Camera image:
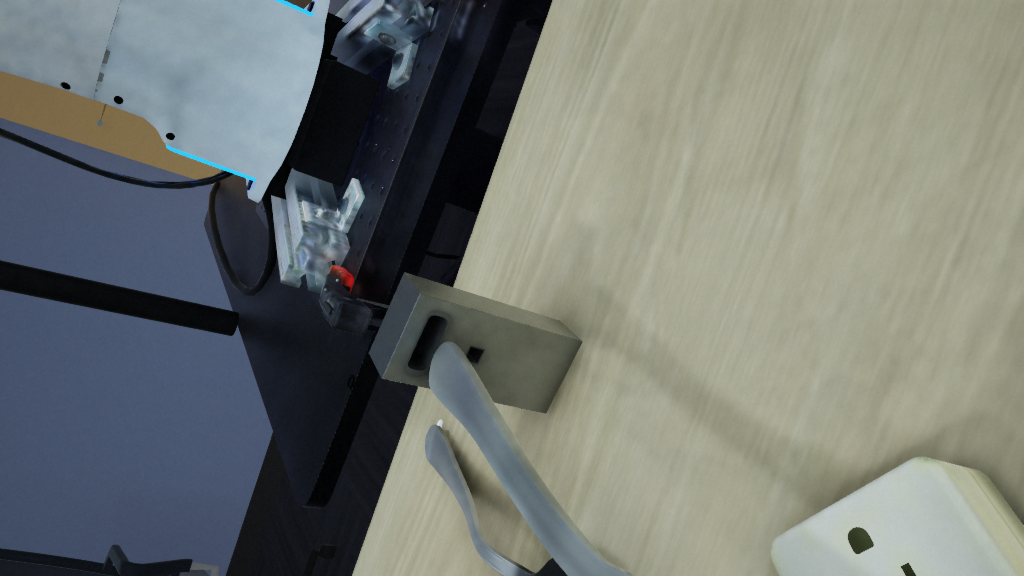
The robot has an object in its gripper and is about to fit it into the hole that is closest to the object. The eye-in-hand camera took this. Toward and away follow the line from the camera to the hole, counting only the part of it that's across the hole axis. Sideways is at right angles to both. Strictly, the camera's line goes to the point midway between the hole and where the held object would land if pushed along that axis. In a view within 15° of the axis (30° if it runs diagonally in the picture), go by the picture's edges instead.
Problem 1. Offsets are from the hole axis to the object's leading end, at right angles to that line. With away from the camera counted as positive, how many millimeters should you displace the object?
-5.0 mm
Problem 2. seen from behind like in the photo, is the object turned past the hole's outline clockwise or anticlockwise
anticlockwise
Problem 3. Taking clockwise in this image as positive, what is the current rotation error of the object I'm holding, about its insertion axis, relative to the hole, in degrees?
-2°
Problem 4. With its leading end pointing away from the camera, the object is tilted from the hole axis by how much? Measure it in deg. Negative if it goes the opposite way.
0
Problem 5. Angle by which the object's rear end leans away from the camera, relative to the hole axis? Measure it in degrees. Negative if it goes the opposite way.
0
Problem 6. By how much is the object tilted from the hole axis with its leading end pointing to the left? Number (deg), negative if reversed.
0
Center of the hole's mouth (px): (428, 343)
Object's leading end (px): (436, 356)
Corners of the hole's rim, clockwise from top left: (430, 313), (450, 319), (425, 372), (405, 367)
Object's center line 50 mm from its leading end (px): (486, 427)
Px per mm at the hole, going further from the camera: 2.2
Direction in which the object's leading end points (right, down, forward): [-0.41, -0.38, 0.83]
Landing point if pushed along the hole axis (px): (434, 352)
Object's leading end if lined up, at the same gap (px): (430, 347)
